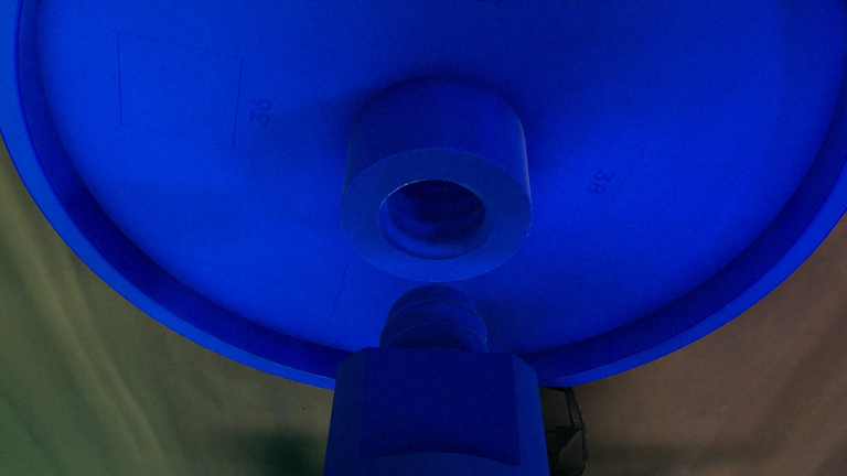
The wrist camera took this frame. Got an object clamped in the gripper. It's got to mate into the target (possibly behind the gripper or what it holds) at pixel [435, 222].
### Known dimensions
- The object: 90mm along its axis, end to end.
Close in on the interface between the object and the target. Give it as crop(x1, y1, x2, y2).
crop(220, 6, 690, 476)
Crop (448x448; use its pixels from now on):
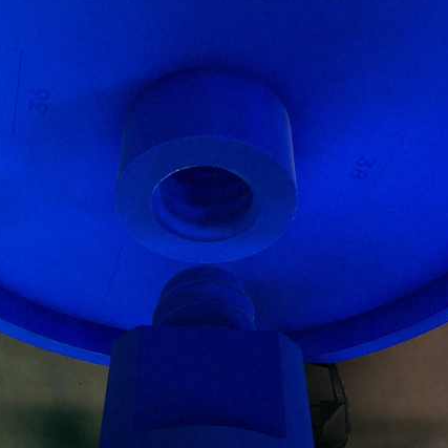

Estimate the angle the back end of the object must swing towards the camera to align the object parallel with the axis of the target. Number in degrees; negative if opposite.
-7

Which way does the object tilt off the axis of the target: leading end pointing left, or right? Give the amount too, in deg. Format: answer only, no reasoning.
0°

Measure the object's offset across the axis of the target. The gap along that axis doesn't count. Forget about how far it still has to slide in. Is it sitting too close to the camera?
No

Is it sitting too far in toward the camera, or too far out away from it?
Too far out away from it

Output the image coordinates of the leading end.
(204, 290)

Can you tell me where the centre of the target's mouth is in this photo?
(205, 206)

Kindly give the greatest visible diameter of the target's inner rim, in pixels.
109 px

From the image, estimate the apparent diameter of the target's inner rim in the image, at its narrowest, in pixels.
75 px

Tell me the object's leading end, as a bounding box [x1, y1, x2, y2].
[164, 261, 243, 317]

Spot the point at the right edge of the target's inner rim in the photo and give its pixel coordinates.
(259, 207)

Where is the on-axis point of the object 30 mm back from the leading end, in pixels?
(203, 402)

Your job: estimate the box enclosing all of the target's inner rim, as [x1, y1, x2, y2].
[150, 166, 259, 242]

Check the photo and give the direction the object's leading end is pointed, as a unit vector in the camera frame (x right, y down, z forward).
[0.01, -0.65, 0.76]

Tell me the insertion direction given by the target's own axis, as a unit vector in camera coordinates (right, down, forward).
[0.02, -0.73, 0.68]

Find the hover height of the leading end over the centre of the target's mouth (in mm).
21.5 mm

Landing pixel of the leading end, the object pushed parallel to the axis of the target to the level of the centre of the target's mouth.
(205, 219)
